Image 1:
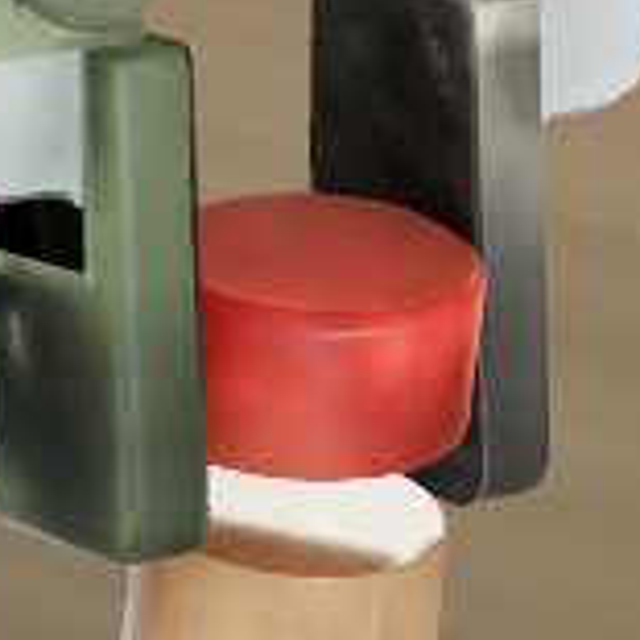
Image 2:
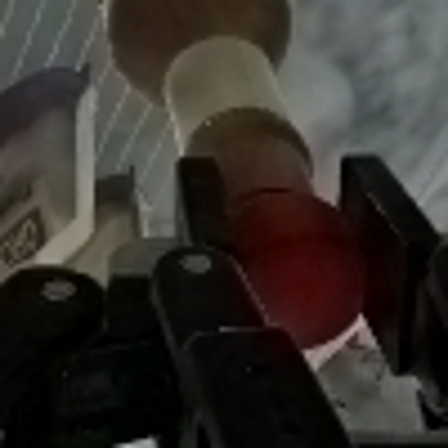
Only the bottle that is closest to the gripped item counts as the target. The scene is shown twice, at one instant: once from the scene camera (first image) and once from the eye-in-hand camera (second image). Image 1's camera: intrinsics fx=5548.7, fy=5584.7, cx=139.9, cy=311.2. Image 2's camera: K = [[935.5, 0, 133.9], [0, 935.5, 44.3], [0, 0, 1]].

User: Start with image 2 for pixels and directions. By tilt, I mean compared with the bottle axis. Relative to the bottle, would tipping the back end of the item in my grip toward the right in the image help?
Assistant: Yes

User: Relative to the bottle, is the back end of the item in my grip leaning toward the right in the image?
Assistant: No

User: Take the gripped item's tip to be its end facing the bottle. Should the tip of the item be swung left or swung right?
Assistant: It should be swung left.

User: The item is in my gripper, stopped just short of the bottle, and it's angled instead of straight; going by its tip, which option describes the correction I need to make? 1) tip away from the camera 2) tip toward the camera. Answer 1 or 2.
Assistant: 2

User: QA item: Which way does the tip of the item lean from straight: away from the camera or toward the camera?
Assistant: The tip leans 2.2° away from the camera.

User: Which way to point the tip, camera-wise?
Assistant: Toward the camera.

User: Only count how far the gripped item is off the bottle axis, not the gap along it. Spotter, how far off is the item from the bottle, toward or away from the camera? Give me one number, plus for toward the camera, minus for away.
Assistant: +2 mm

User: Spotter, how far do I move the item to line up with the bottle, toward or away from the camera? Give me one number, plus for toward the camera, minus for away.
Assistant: -2 mm

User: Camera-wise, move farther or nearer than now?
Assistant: Farther

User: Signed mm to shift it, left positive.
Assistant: 2 mm

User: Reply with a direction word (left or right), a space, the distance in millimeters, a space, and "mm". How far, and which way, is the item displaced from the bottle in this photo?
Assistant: right 2 mm
